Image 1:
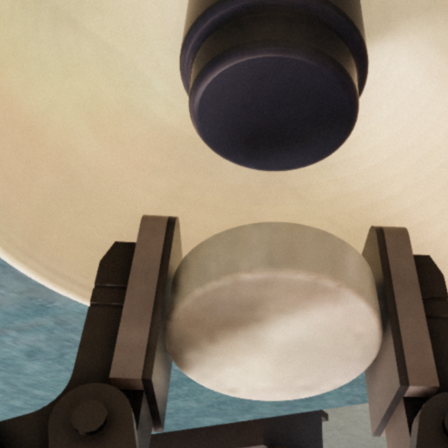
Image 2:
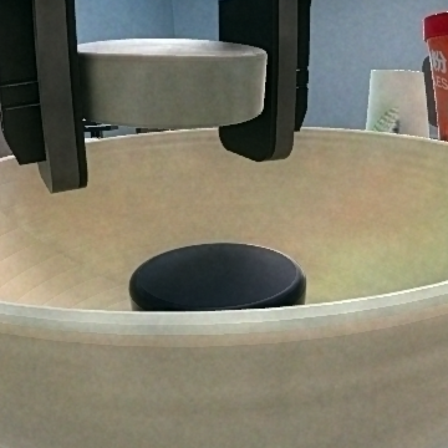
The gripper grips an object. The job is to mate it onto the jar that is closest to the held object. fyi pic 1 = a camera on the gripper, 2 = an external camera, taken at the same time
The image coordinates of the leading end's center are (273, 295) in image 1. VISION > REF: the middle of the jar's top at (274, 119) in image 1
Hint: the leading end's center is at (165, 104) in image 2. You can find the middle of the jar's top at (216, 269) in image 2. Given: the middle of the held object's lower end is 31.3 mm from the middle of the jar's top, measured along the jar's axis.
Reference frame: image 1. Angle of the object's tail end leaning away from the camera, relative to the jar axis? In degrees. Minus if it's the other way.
-12.2
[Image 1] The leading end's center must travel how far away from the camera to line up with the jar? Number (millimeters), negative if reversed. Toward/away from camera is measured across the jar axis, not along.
-16.6
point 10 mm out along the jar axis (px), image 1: (274, 156)
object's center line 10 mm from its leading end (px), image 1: (274, 335)
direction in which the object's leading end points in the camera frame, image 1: [-0.02, -0.73, 0.68]
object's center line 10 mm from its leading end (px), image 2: (165, 56)
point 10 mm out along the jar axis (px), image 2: (214, 219)
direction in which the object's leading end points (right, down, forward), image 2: [-0.01, 0.86, 0.50]
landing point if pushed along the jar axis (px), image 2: (176, 246)
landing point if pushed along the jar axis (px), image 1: (274, 173)
